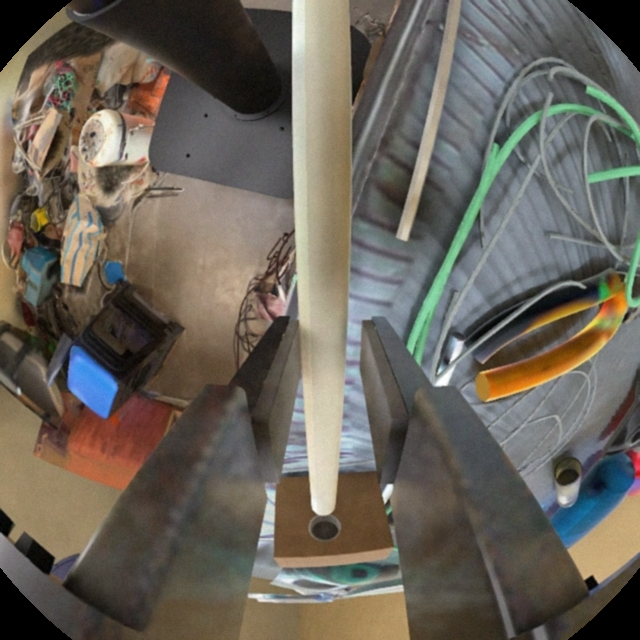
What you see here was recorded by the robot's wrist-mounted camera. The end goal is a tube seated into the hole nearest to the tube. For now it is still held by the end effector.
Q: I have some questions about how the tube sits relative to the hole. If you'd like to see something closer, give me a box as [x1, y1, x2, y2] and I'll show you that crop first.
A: [270, 440, 400, 570]
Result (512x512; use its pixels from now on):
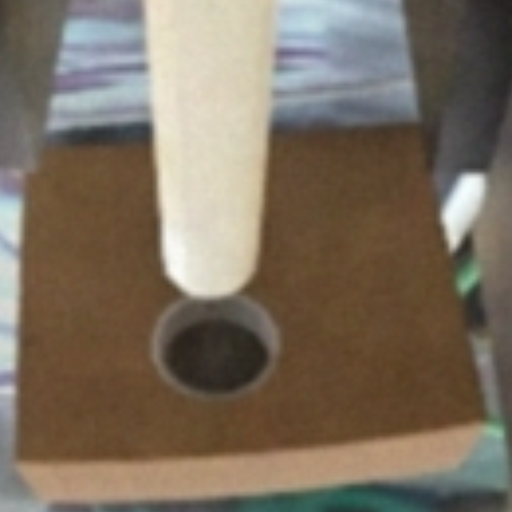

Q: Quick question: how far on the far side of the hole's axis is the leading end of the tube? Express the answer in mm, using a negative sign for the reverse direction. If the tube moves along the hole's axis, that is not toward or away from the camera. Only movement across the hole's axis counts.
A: 5.8

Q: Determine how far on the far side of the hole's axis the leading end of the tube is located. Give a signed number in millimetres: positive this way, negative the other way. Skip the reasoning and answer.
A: 5.8

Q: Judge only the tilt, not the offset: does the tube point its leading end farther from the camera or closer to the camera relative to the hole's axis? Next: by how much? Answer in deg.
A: Farther, 2 degrees

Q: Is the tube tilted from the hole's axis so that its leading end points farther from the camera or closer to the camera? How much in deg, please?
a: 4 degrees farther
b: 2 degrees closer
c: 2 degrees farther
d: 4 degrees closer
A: c

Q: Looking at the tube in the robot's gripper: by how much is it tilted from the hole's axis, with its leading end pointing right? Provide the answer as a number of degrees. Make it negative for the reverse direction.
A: -1

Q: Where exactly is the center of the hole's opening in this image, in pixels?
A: (215, 344)

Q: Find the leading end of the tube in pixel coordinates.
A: (210, 259)

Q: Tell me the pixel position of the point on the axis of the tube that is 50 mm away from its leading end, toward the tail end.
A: (210, 112)

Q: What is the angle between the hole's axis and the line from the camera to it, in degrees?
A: 20 degrees

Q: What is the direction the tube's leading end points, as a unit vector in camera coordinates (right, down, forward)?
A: [0.01, 0.88, 0.48]

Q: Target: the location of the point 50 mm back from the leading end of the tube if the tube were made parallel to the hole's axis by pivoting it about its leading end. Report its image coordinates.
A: (204, 102)

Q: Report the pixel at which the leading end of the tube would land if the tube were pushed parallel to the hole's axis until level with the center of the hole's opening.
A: (212, 316)
